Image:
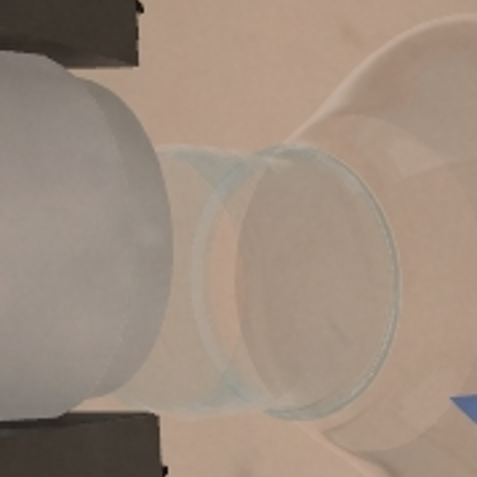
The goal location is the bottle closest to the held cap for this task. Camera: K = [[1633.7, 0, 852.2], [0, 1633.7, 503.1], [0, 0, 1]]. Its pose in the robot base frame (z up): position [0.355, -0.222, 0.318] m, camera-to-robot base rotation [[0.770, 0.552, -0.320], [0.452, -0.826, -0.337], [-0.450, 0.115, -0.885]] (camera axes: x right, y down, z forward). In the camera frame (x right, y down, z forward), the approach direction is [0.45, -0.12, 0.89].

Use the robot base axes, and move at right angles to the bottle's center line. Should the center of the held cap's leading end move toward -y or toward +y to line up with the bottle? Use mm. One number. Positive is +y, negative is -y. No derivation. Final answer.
-3
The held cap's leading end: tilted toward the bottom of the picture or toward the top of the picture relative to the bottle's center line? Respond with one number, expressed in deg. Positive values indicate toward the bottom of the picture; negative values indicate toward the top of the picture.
0
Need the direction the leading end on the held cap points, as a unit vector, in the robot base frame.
[0.12, 0.06, -0.99]
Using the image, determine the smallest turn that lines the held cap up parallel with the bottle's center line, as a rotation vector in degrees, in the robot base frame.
[-3, 7, 0]
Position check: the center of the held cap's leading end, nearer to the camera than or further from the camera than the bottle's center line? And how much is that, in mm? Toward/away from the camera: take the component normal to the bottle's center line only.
0 mm
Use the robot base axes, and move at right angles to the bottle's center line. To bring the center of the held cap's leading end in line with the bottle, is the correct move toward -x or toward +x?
+x
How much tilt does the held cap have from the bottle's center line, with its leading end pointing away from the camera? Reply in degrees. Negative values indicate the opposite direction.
-8
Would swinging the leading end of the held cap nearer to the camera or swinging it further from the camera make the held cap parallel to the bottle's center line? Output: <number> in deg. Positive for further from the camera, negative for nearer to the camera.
8
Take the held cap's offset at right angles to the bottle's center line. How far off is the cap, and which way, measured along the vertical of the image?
4 mm toward the top
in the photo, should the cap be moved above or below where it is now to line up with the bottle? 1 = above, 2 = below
2
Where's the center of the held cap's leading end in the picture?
(82, 240)
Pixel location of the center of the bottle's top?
(167, 283)
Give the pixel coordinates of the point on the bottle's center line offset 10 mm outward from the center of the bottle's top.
(78, 283)
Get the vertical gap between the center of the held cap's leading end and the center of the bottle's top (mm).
9
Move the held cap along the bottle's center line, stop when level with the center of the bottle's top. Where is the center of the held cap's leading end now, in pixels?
(166, 243)
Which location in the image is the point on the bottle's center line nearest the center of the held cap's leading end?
(83, 283)
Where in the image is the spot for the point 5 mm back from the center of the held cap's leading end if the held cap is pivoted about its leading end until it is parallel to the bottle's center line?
(33, 238)
